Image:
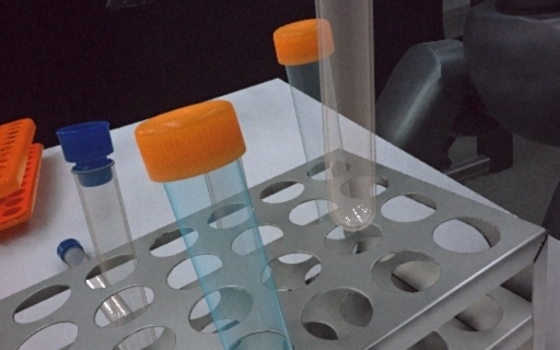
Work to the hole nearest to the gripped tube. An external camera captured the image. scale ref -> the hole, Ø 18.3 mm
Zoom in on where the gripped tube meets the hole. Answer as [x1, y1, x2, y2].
[210, 80, 440, 310]
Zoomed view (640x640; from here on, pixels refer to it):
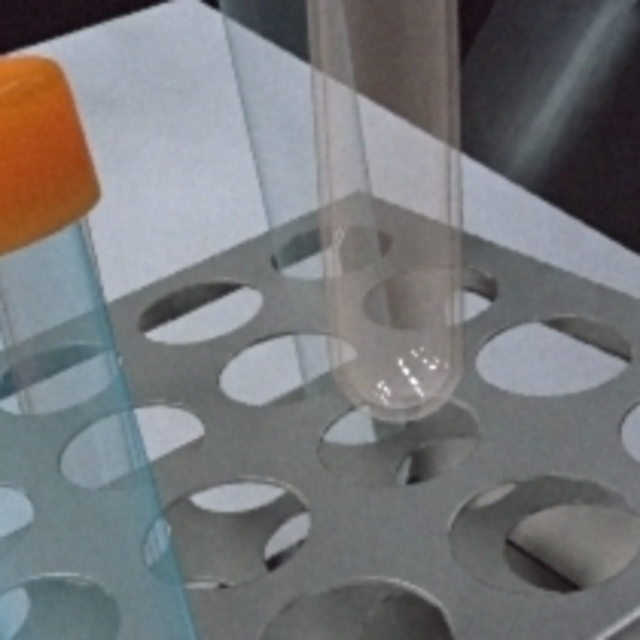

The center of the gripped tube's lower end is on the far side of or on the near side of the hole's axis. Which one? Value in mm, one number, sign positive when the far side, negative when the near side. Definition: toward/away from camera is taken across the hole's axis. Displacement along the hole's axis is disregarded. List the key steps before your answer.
Leading end at (398, 414), hole at (398, 437)
Gap along the axis ≈ 2.7 mm
Pushed straight in, it lands at (401, 434)
Its miss has a component of 2.7 px to the far side
Scale that way ≈ 4.98 px/mm
Offset = 2.7 / 4.98 = 0.5 mm
Answer: +0.5

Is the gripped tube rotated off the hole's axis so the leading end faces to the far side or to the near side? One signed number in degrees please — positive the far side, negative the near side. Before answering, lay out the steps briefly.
If it were straight, the gripped tube would be seen about 57° from end-on
It's seen about 62° from end-on
Its rear end leans 62 - 57 = 5° to the far side, so its leading end points to the near side
Answer: -5

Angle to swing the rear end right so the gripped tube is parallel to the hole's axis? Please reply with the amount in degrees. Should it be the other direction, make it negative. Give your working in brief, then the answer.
Leading end at (398, 414)
30 mm back along its center line: (388, 160)
If it were straight, that would be at (357, 172)
The difference has a component of 32.4 px right
At about 9.71 px/mm, that's 32.4 / 9.71 = 3.3 mm
Its rear end leans asin(3.3 / 30) = 6° that way, so its leading end points left
Answer: -6
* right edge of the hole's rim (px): (480, 425)
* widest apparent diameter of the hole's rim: 162 px
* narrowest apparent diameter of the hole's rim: 91 px
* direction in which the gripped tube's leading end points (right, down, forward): [0.09, 0.93, 0.35]
